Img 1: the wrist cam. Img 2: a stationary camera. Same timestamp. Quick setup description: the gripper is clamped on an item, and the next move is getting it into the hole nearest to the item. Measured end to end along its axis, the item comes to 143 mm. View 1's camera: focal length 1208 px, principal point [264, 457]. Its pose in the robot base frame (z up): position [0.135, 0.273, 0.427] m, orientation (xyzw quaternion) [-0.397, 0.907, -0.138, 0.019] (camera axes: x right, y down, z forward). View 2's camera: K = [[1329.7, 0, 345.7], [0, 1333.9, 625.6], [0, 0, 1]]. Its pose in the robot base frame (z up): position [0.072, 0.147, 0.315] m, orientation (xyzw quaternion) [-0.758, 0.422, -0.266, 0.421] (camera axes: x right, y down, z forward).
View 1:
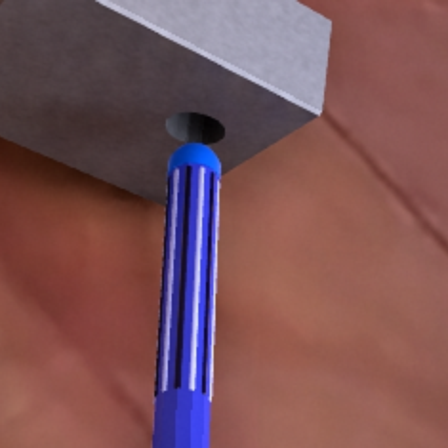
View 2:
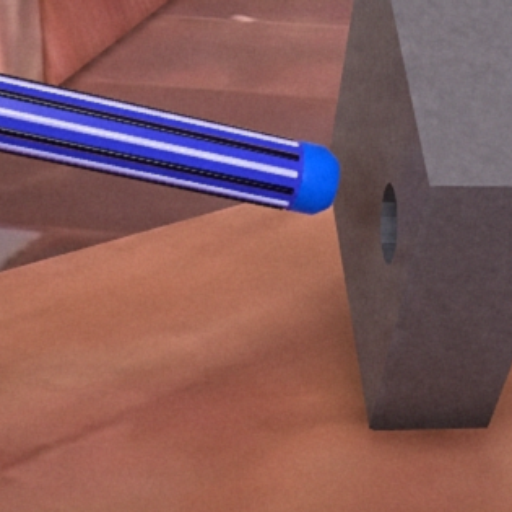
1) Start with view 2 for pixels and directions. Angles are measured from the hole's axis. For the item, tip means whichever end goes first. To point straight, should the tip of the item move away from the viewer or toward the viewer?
toward

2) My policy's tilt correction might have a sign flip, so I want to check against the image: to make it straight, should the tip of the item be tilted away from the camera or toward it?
The tip should be tilted toward the camera.

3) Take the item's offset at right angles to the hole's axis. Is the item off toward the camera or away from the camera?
toward the camera
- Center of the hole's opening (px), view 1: [195, 128]
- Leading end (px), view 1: [194, 155]
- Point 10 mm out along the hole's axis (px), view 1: [186, 195]
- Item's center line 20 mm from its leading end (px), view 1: [188, 282]
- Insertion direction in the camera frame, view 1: [0.11, -0.96, 0.27]
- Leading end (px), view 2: [331, 183]
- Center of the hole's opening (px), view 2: [388, 224]
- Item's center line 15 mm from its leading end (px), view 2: [186, 152]
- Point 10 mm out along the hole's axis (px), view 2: [293, 224]
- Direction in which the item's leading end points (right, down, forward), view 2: [0.94, 0.09, 0.34]
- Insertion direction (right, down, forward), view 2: [0.98, -0.05, 0.18]
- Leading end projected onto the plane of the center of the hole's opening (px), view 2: [392, 184]
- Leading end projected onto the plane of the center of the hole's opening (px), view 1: [200, 112]

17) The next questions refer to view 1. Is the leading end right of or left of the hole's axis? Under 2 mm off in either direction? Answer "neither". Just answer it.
neither
